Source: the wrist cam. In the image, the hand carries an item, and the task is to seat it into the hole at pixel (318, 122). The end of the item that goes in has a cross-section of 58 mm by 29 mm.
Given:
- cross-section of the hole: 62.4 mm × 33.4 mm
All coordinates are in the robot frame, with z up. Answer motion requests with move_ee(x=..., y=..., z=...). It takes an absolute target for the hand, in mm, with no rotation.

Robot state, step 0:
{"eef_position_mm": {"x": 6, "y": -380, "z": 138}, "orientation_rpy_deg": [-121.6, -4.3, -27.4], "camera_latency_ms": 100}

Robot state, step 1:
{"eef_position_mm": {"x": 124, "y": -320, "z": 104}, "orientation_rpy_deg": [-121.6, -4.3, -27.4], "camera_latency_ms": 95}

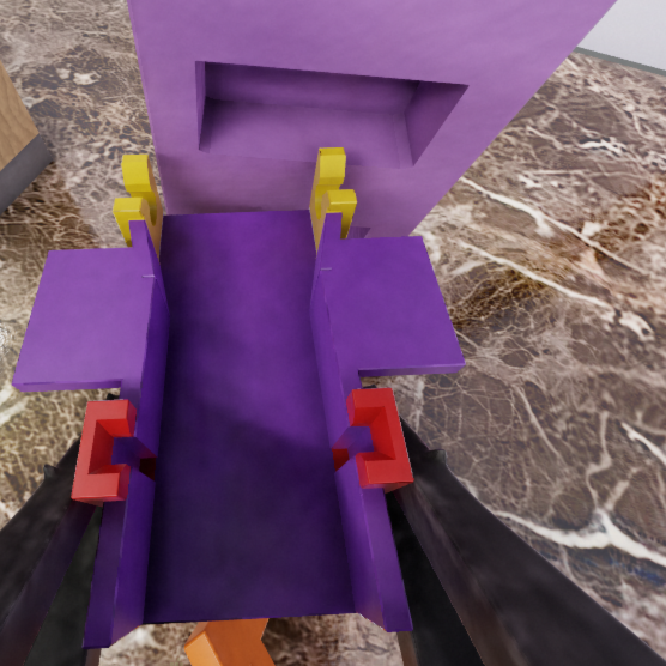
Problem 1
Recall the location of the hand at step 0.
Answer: {"x": 6, "y": -380, "z": 138}
